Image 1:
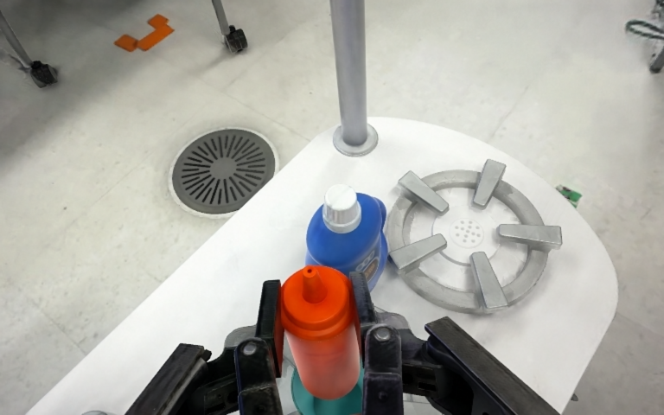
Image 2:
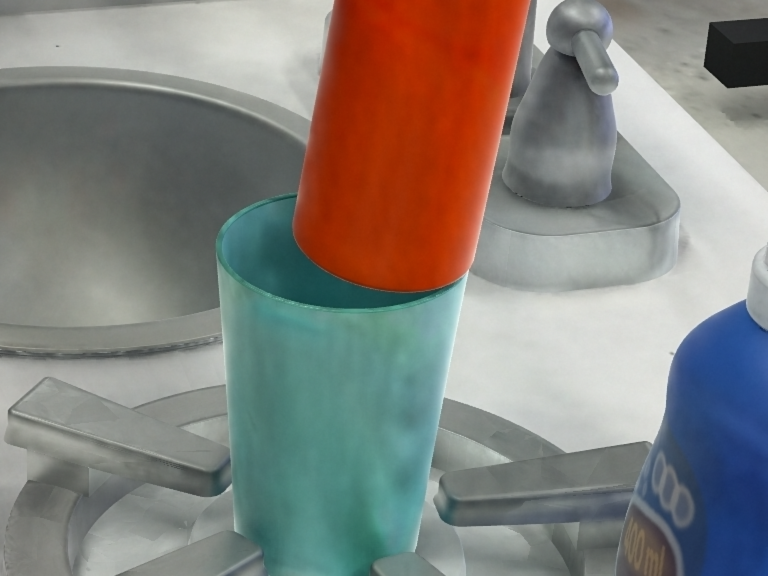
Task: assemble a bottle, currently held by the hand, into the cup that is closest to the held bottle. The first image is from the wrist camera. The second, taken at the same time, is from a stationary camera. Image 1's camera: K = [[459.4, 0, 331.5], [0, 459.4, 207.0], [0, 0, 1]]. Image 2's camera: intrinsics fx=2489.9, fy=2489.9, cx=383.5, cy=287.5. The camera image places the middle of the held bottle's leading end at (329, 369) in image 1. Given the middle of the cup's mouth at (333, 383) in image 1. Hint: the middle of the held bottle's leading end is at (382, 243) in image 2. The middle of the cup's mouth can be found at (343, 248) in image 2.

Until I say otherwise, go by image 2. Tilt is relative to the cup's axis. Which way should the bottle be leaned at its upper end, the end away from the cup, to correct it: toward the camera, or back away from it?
Back away from it
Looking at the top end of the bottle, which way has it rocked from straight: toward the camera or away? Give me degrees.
Toward the camera, 4°
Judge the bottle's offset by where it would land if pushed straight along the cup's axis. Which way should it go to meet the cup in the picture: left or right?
Left
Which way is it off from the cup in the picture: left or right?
Right
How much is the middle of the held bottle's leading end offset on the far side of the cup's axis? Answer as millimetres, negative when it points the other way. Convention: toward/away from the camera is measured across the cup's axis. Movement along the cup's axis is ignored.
-2.2
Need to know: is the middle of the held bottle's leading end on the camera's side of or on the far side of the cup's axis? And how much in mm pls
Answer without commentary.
2.2 mm to the camera's side
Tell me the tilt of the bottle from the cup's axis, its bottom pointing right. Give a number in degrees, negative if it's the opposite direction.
-6
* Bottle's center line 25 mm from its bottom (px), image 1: (326, 352)
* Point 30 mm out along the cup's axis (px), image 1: (329, 372)
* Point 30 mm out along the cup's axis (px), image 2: (352, 105)
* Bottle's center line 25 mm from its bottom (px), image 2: (405, 129)
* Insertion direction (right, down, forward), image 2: [-0.06, 0.87, 0.48]
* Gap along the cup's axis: 2.8 mm
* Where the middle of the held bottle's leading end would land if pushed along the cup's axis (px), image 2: (381, 256)
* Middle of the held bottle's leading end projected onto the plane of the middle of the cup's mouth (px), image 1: (330, 370)
